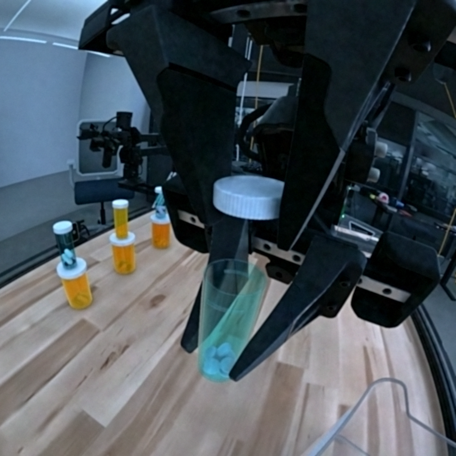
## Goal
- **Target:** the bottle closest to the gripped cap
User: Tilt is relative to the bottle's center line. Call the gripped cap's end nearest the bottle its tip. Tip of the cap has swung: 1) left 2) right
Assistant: 2
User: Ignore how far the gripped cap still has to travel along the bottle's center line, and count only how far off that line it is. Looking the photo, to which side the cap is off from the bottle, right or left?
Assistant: Right
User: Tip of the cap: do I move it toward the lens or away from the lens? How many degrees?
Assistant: Toward the lens, 4°
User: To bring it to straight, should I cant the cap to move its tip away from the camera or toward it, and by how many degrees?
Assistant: Tip toward the camera, 4°
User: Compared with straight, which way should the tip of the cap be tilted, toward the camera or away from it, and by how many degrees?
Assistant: Toward the camera, 4°
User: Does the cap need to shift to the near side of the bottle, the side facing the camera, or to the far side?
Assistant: near
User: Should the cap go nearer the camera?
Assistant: Yes
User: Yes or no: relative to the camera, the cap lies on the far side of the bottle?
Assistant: Yes
